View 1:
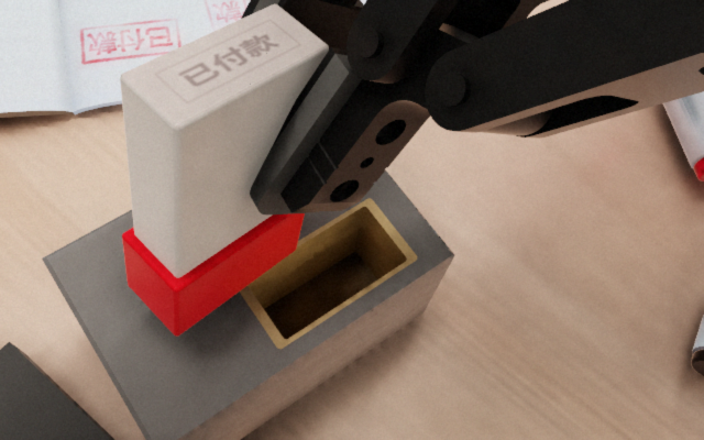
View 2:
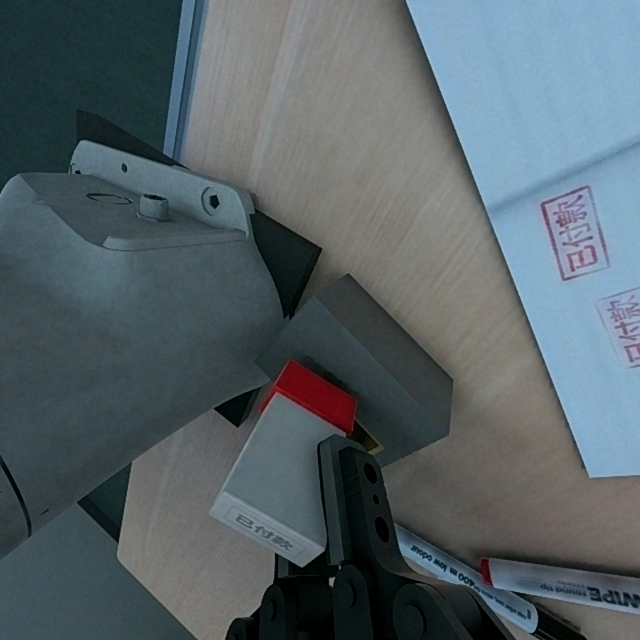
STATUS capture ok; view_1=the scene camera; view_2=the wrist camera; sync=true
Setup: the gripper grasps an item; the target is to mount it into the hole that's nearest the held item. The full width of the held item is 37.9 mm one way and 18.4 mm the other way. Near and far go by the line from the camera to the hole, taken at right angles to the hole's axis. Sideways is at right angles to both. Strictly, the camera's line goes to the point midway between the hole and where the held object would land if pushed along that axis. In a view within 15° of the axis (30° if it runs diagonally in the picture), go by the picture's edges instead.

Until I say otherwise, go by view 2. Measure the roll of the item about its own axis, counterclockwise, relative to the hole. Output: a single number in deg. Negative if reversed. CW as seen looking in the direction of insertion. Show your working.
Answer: Across its leading end, its midline runs from x=282, y=370 to x=347, y=410
Matched to the hole, that would run from x=285, y=367 to x=344, y=414
So it's rolled about 9° counterclockwise
=> 9
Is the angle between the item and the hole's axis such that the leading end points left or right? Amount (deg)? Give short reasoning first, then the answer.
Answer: Leading end at x=315, y=390
50 mm back along its center line: x=282, y=483
If it were straight, that would be at x=253, y=468
The difference has a component of 32.3 px right
At about 2.93 px/mm, that's 32.3 / 2.93 = 11.0 mm
Its rear end leans asin(11.0 / 50) = 13° that way, so its leading end points left
=> Left, 13°
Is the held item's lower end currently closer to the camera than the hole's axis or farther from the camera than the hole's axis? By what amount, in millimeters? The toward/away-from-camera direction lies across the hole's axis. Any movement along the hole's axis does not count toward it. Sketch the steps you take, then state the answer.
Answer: View 2: leading end at x=315, y=390, hole at x=341, y=425
View 1: leading end at x=215, y=266, hole at x=327, y=269
Let g be the gap along the axis, d the offset away from view 2's camera, and s the offset to the right in view 2
s ≈ -20.8 mm
In view 2 it looks -7.2 mm out along the axis: 0.7 g + 0.71 d + 0.06 s = -7.2
In view 1 it looks -2.6 mm out along the axis: 0.37 g - 0.52 d + 0.77 s = -2.6
Solving: g = 10.3 mm, d = -18.5 mm
=> Closer, 18.5 mm
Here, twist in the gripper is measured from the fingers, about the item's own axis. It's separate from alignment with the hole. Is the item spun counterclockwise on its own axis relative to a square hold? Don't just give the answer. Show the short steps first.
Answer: Across its leading end, its midline runs from x=282, y=370 to x=347, y=410
Square in the fingers, that would run from x=288, y=364 to x=341, y=416
So it's rolled about 16° counterclockwise
=> Yes
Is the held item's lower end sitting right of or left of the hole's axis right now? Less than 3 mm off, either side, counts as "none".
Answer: Left
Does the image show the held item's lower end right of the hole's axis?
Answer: No
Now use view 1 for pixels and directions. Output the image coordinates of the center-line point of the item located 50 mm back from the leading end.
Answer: x=226, y=124
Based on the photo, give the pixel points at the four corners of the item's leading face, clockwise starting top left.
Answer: x=126, y=284, x=249, y=204, x=297, y=250, x=176, y=339
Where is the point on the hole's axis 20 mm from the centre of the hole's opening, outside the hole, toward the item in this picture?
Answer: x=331, y=238
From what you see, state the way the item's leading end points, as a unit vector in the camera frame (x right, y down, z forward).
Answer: [-0.19, 0.58, 0.79]
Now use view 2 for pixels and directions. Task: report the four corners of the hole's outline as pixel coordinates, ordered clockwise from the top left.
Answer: x=306, y=407, x=327, y=390, x=379, y=445, x=355, y=459
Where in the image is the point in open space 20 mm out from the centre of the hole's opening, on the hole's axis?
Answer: x=326, y=452
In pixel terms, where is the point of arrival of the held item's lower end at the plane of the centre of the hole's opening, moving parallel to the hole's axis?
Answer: x=323, y=380
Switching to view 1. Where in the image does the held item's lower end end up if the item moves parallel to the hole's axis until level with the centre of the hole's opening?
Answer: x=219, y=281
